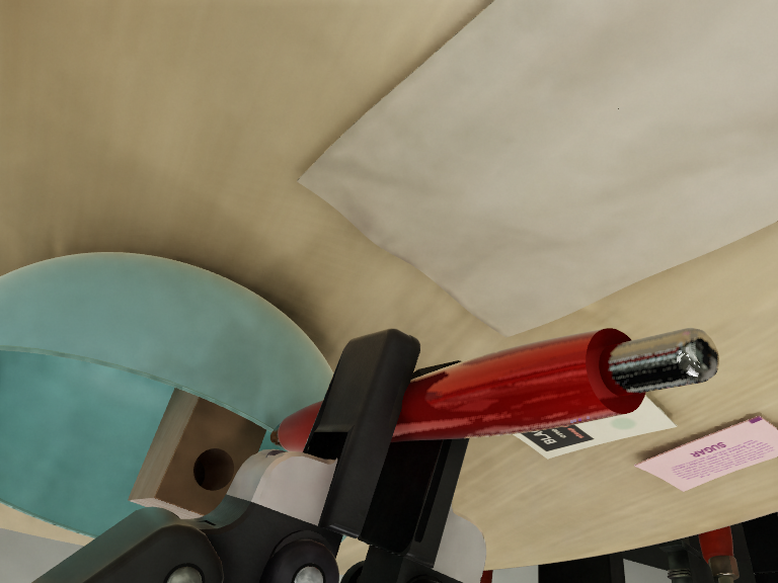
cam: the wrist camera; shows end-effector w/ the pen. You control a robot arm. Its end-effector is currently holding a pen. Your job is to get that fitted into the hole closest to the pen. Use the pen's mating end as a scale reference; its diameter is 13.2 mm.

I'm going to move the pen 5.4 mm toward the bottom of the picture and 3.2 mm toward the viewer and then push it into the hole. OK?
Yes. It's already straight, so go ahead.
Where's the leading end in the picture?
[276, 437]
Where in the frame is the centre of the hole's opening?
[214, 469]
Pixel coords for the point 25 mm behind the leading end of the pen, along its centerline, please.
[309, 430]
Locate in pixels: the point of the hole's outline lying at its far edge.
[233, 464]
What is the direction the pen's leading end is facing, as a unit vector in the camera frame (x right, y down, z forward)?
[-0.49, 0.26, 0.83]
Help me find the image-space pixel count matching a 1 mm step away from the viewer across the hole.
2.8
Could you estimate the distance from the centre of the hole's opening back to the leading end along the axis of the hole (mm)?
57.0
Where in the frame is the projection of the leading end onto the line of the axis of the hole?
[269, 458]
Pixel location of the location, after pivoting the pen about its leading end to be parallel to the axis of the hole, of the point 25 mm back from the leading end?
[311, 428]
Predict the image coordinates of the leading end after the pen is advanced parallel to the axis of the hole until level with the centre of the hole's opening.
[220, 452]
